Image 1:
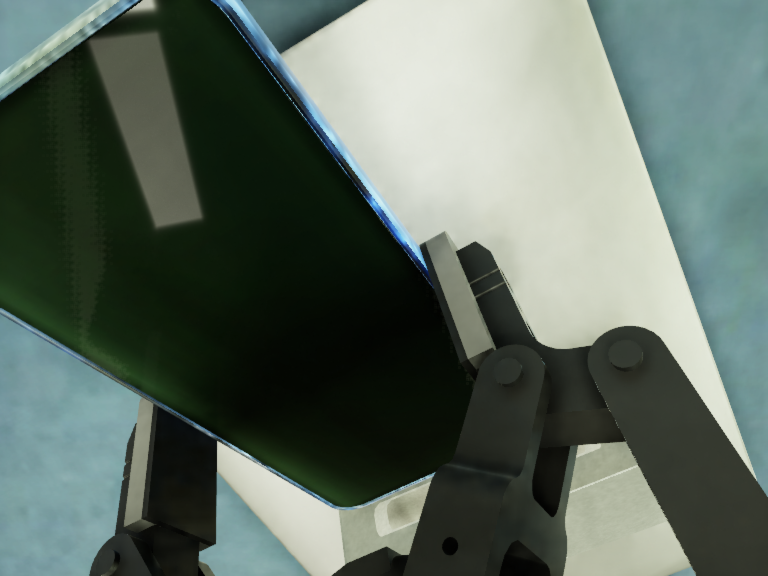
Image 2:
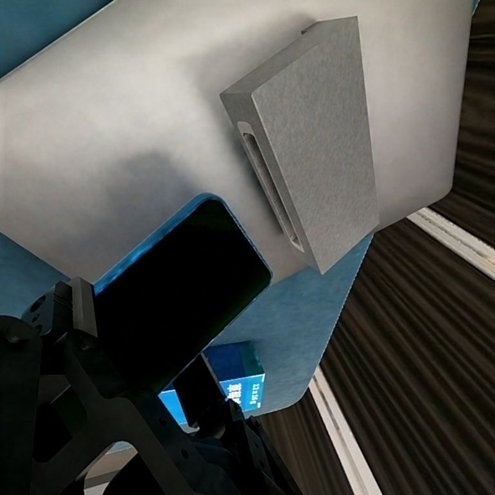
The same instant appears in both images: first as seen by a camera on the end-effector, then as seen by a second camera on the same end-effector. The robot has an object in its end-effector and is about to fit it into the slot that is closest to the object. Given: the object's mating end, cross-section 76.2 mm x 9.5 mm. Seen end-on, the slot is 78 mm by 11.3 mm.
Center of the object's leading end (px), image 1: (438, 462)
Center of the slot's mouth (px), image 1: (480, 478)
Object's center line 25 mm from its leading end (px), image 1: (404, 433)
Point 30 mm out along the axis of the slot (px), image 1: (450, 442)
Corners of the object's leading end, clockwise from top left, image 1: (353, 488), (522, 411), (532, 434), (357, 512)
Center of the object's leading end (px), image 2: (248, 237)
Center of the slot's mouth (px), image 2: (276, 198)
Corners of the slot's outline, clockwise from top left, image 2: (241, 132), (253, 134), (302, 247), (290, 240)
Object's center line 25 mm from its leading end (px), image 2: (215, 268)
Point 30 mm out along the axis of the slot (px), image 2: (234, 232)
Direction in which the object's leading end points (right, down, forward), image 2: [0.72, -0.68, 0.14]
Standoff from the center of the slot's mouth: 25.4 mm
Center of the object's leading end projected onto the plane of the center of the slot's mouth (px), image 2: (282, 209)
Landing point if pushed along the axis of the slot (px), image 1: (464, 491)
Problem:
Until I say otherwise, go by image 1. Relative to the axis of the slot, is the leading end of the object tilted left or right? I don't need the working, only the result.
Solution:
Right
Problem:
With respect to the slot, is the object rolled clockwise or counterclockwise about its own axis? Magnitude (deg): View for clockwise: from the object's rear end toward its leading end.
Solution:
0°
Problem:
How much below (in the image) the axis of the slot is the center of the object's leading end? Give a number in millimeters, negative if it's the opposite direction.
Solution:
3.6
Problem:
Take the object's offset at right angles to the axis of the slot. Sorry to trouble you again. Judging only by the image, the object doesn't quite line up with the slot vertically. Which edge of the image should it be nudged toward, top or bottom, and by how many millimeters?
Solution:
Top, 3.6 mm
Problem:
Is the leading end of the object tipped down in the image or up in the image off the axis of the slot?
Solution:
Up
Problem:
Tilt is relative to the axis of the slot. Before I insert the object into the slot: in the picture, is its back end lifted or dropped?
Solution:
Dropped
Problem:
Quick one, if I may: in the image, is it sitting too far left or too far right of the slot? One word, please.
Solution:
left
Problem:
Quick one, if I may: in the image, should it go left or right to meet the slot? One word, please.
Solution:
right
